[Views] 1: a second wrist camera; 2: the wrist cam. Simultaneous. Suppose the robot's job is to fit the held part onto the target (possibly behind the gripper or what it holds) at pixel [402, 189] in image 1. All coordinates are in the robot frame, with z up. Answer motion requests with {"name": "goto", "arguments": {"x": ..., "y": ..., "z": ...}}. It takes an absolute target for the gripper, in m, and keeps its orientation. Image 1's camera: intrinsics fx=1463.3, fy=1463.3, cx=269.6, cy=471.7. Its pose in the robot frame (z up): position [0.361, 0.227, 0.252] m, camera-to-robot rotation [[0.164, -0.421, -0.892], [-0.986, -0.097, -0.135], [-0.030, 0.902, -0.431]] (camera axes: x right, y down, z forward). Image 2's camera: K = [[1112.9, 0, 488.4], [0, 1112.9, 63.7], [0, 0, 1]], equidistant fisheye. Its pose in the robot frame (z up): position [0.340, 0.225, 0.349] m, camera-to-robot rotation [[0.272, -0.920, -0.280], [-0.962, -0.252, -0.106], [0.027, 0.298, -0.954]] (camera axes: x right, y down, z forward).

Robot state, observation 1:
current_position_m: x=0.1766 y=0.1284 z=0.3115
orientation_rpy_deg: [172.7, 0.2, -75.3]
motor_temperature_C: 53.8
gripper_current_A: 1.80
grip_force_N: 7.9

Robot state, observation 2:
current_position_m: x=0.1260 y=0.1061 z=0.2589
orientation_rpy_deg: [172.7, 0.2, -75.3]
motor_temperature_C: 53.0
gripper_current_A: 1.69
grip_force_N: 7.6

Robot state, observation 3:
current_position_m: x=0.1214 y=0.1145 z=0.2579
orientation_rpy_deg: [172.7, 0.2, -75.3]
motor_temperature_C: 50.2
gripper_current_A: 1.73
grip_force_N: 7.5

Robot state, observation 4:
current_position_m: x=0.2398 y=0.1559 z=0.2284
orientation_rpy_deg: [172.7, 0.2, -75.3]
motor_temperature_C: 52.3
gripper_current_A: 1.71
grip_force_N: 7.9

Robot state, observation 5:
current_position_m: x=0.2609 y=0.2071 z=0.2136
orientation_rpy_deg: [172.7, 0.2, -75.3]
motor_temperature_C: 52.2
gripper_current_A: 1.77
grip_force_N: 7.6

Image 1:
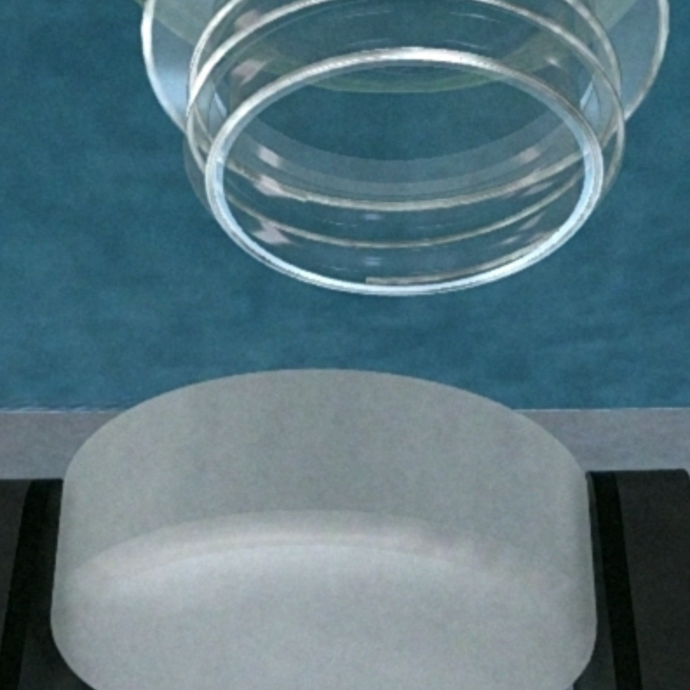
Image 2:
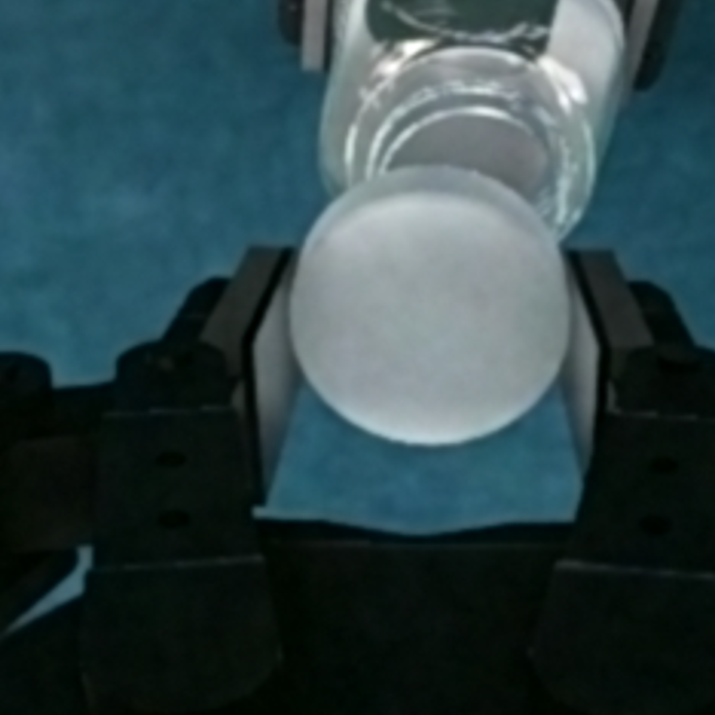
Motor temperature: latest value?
52.2 C

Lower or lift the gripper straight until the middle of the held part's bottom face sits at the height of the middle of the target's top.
{"name": "goto", "arguments": {"x": 0.2609, "y": 0.2071, "z": 0.1860}}

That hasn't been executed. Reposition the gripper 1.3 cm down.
{"name": "goto", "arguments": {"x": 0.2609, "y": 0.2071, "z": 0.2006}}
